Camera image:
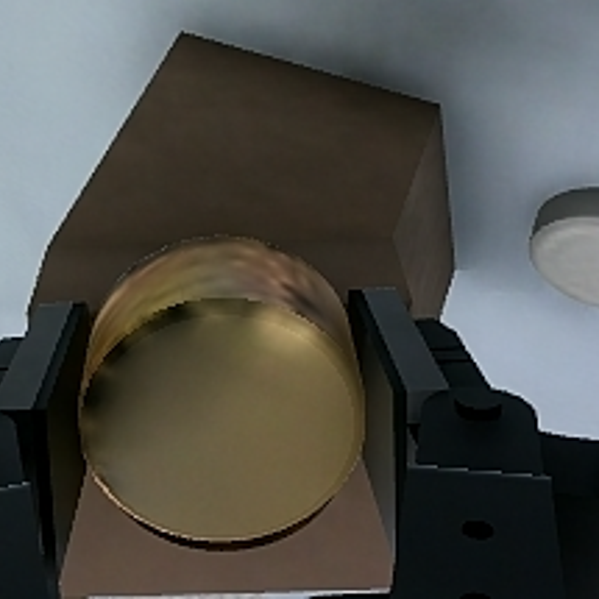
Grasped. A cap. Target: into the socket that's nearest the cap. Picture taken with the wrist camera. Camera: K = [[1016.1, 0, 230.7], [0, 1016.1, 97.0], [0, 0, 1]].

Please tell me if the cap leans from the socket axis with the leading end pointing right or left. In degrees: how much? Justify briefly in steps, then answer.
Leading end at [221, 353]
10 mm back along its center line: [221, 392]
If it were straight, that would be at [220, 395]
The difference has a component of 1.0 px right
At about 6.89 px/mm, that's 1.0 / 6.89 = 0.1 mm
Its rear end leans asin(0.1 / 10) = 1° that way, so its leading end points left
Final answer: 1 degree left
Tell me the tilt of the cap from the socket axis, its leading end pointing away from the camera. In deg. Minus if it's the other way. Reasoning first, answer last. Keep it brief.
If it were straight, the cap would be seen about 36° from end-on
It's seen about 33° from end-on
Its rear end leans 36 - 33 = 3° toward the camera, so its leading end points away from the camera
Final answer: 3
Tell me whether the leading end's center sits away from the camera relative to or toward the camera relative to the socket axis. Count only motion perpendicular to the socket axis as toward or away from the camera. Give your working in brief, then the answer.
Leading end at [221, 353], socket at [223, 458]
Gap along the axis ≈ 5.5 mm
Pushed straight in, it lands at [221, 332]
Its miss has a component of 125.5 px toward the camera
Scale that way ≈ 4.98 px/mm
Offset = 125.5 / 4.98 = 25.2 mm
Final answer: Toward
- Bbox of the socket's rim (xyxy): [101, 356, 345, 551]
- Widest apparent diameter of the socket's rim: 245 px
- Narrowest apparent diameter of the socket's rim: 194 px
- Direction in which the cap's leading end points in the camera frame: [-0.02, -0.33, 0.94]
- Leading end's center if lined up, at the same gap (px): [223, 481]
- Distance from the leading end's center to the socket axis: 25.2 mm
